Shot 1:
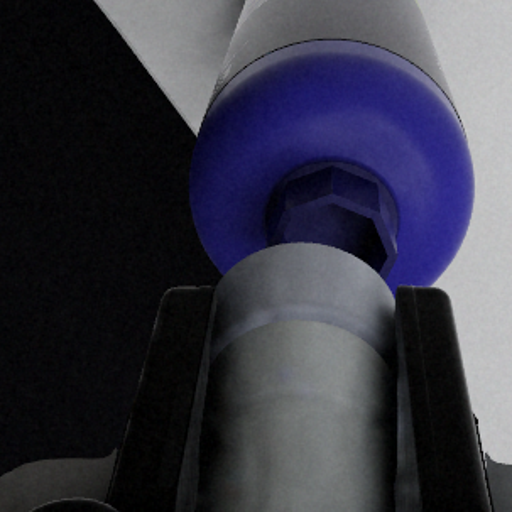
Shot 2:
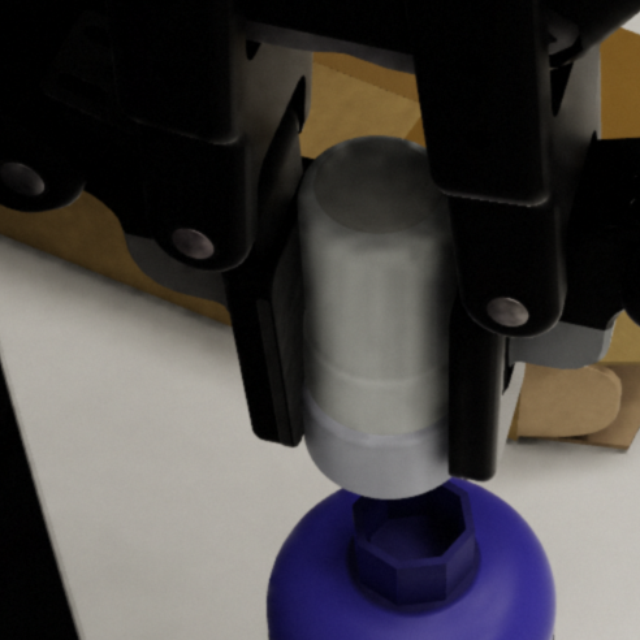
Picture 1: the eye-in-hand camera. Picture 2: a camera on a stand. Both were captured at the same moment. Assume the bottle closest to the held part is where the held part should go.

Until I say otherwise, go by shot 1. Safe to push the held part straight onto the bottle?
Not yet. Tilt the held part's tail end 5° to the near side, pivoting on its leading end. Shift the held part 0.37 cm right. Then guide it straight on.
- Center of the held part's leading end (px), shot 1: [302, 322]
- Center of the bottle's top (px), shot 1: [331, 254]
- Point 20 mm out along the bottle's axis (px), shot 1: [330, 324]
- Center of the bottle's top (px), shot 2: [413, 517]
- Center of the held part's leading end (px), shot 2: [390, 429]
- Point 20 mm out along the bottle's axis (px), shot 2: [414, 439]
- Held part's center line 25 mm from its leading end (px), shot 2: [385, 323]
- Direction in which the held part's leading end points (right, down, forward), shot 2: [-0.11, 0.53, 0.84]
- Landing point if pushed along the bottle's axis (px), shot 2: [392, 509]
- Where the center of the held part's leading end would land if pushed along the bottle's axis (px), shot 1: [306, 250]

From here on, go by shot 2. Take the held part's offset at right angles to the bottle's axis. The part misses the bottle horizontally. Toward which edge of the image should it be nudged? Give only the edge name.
right

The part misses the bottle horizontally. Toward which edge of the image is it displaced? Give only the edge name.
left
